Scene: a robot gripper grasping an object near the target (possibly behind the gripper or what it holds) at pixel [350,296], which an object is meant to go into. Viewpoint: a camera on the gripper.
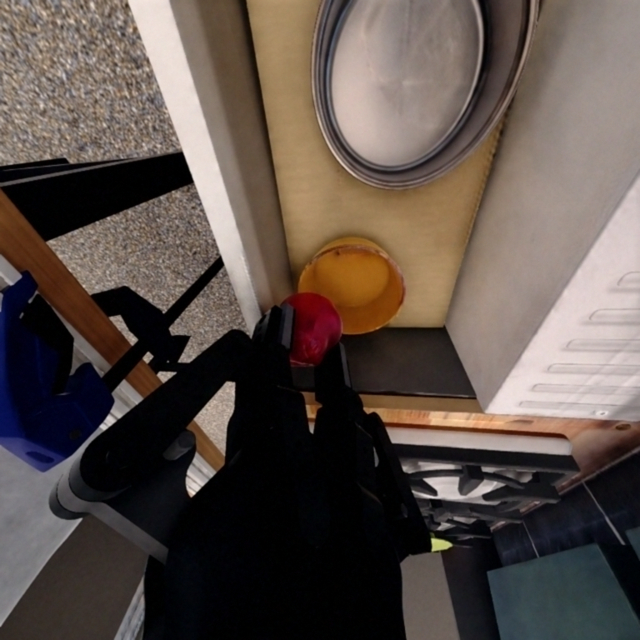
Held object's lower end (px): x=308, y=317
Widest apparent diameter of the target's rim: 103 px
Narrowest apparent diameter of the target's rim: 85 px
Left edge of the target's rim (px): x=300, y=290
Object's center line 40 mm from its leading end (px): x=298, y=357
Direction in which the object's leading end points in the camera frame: [0.11, -0.57, 0.82]
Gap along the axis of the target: 27 mm
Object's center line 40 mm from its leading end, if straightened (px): x=298, y=361
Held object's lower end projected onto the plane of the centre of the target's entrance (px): x=313, y=296
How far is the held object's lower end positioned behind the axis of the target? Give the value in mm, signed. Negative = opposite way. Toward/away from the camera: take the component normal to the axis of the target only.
+4
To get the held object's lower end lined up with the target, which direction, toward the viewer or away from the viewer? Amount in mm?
Toward, 4 mm
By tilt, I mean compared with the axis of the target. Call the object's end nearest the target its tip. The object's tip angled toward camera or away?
away
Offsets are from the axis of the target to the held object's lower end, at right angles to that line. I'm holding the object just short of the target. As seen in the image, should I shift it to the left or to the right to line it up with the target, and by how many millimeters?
To the right, 29 mm
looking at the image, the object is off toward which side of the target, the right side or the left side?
the left side
